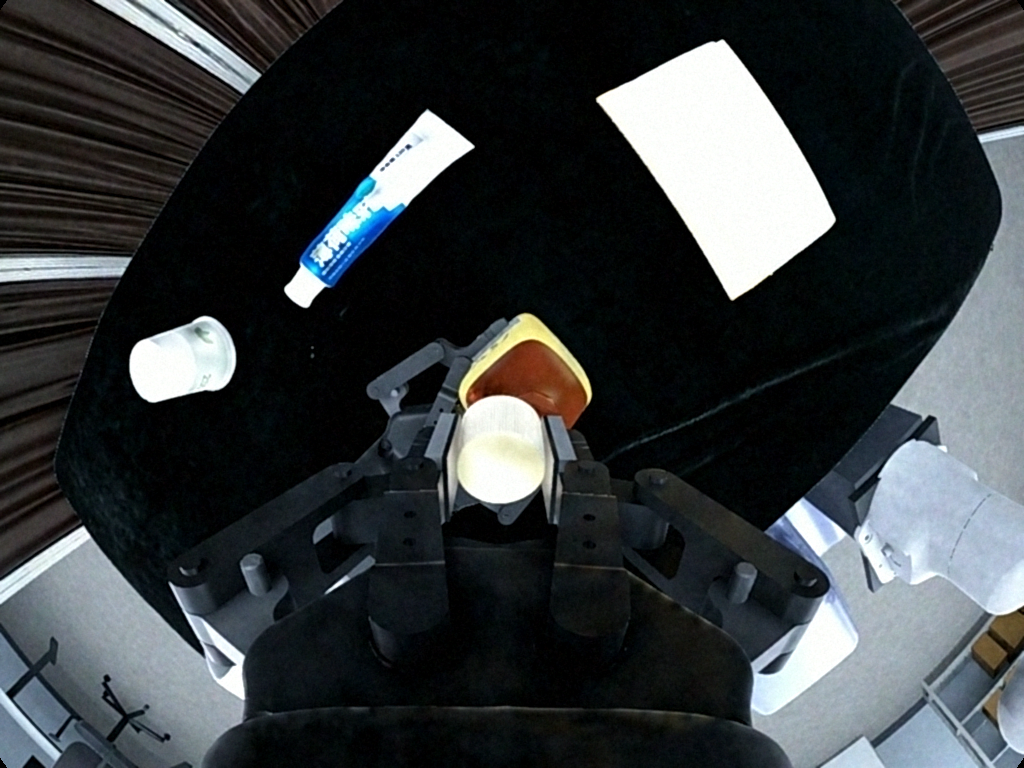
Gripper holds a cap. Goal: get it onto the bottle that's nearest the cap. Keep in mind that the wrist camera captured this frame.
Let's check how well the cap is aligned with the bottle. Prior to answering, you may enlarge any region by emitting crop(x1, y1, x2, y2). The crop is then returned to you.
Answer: crop(390, 320, 630, 560)
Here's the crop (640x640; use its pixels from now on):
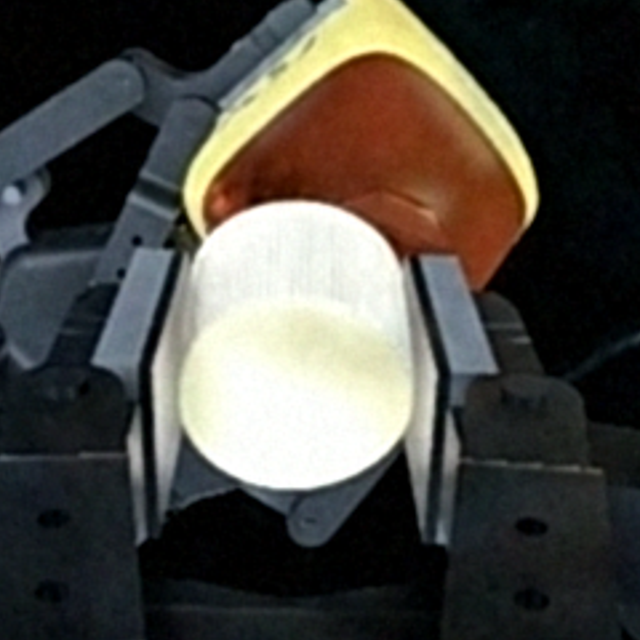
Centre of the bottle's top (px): (383, 306)
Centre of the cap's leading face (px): (298, 295)
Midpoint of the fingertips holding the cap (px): (294, 339)
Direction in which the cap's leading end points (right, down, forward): [-0.01, -0.43, 0.90]
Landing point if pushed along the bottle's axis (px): (299, 286)

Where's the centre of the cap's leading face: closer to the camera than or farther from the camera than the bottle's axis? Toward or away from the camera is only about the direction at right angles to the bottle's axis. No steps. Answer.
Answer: Closer

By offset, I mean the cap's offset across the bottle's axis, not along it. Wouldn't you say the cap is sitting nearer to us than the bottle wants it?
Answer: Yes

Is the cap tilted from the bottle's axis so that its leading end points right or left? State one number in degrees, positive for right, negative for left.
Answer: -0.4

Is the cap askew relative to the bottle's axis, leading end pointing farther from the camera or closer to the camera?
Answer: Closer

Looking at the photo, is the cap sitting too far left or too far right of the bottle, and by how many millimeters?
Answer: Too far left, 12 mm
